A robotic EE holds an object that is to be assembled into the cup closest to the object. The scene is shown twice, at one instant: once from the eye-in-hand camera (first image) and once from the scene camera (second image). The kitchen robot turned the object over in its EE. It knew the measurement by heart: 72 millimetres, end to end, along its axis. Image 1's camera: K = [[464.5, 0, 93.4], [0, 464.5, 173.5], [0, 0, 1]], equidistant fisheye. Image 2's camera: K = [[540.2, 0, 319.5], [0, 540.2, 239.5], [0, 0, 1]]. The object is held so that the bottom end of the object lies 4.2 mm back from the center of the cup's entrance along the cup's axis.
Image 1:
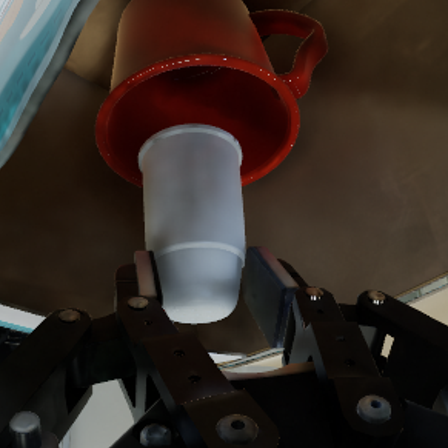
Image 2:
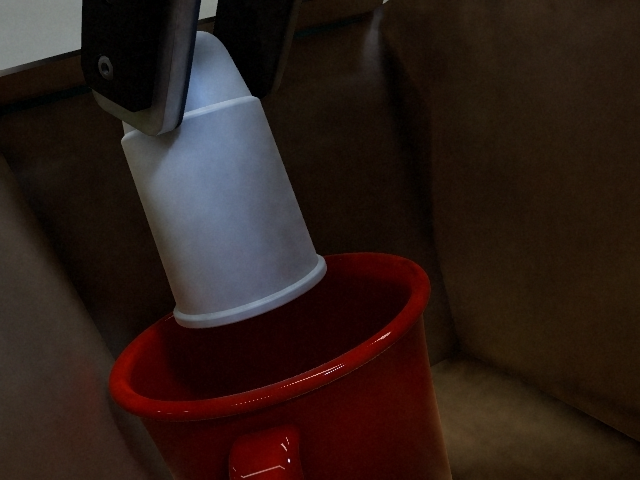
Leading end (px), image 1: (190, 155)
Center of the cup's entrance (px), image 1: (198, 139)
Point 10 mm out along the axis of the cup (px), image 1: (200, 157)
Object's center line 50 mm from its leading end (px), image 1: (195, 260)
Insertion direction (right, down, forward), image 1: [0.06, -0.80, 0.59]
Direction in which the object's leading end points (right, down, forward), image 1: [0.07, -0.82, 0.58]
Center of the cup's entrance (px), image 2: (268, 312)
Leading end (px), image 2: (253, 294)
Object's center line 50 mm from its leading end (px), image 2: (194, 126)
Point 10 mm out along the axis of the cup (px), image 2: (257, 280)
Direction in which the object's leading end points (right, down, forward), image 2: [0.29, 0.93, 0.22]
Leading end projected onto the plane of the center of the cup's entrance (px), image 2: (258, 307)
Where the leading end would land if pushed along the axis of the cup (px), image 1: (189, 148)
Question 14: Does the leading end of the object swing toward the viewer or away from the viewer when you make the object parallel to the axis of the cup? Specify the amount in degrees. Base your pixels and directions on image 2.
Away, 1°
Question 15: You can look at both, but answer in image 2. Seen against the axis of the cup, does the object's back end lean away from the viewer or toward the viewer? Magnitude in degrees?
Away, 1°
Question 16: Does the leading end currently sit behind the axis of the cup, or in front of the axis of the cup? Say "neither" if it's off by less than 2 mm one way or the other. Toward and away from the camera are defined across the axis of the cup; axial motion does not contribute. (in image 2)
Behind
